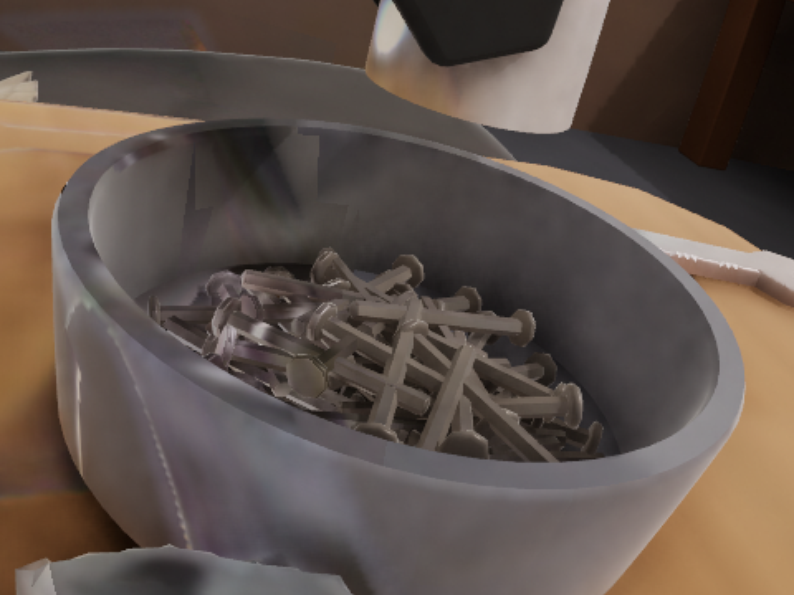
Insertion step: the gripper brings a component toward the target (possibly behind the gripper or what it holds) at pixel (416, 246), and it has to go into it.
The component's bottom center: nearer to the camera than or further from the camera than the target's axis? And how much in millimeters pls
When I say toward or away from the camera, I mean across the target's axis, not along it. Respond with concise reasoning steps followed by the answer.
Bottom at (468, 93), target at (416, 246)
Gap along the axis ≈ 10.5 mm
Pushed straight in, it lands at (448, 163)
Its miss has a component of 87.1 px further from the camera
Scale that way ≈ 2.9 px/mm
Offset = 87.1 / 2.9 = 30.0 mm
=> 30.0 mm further
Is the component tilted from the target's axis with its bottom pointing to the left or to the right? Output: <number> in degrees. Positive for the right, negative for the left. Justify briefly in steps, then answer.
Bottom at (468, 93)
10 mm back along its center line: (486, 24)
If it were straight, that would be at (487, 24)
The difference has a component of 1.6 px to the left
At about 7.48 px/mm, that's 1.6 / 7.48 = 0.2 mm
Its tail end leans asin(0.2 / 10) = 1° that way, so its bottom points to the right
=> +1
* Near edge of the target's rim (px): (356, 435)
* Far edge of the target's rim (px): (444, 151)
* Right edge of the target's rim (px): (710, 334)
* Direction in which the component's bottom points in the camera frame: [-0.20, 0.88, 0.43]
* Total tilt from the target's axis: 1°
